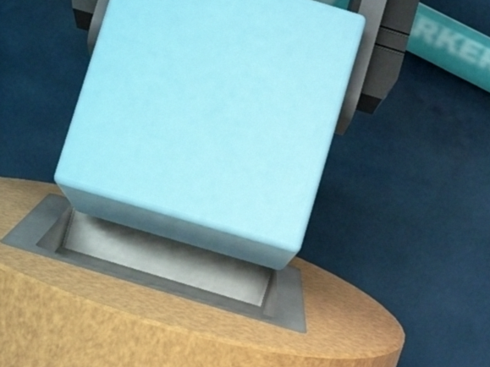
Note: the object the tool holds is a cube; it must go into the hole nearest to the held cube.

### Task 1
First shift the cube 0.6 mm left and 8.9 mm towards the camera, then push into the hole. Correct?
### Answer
Not yet. That move goes the wrong way. Swing the cube's tail end 17 degrees towards the camera, pivoting on its leading end. Shift the cube 0.6 mm left and 8.9 mm away from the camera. Then slide it straight in.

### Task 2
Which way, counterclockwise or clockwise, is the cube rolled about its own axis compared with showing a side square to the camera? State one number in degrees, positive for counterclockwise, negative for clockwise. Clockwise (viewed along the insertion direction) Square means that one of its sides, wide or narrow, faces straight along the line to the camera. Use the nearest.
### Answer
-2
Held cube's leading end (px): (177, 230)
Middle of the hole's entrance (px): (166, 256)
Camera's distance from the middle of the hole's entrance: 30.1 cm
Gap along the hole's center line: 8.1 mm
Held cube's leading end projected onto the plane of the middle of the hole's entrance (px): (166, 266)
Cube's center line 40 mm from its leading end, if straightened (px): (232, 50)
